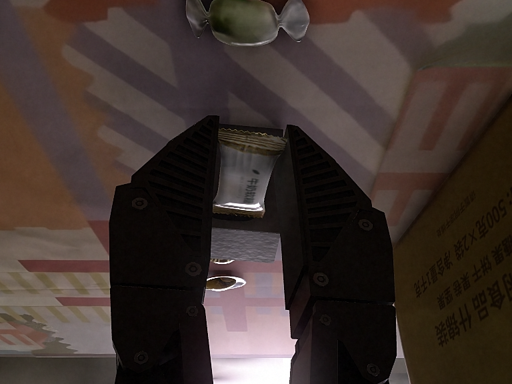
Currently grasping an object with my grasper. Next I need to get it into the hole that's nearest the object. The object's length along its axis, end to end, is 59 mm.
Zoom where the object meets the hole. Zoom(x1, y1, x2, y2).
zoom(170, 130, 310, 270)
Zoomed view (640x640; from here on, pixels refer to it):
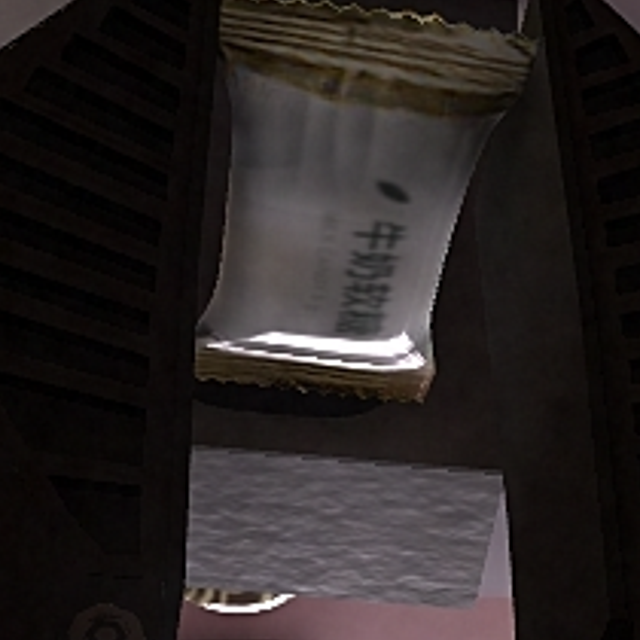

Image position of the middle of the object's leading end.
(303, 389)

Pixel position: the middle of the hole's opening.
(280, 378)

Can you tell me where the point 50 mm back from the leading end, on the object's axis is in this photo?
(365, 73)

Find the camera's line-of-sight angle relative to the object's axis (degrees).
33°

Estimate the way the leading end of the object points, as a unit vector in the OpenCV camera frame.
[-0.14, 0.57, 0.81]

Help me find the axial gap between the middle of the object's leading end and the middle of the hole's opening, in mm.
2.1 mm

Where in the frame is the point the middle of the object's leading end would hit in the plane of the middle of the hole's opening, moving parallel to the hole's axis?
(302, 400)

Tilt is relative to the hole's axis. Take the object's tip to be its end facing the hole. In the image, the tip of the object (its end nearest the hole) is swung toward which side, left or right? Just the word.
left

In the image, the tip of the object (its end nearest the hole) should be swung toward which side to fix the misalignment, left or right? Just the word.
right

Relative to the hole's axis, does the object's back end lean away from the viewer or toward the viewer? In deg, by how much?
away, 1°

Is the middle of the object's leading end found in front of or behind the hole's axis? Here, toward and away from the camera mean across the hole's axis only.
in front

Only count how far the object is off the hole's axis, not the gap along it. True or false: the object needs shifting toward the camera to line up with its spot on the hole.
False
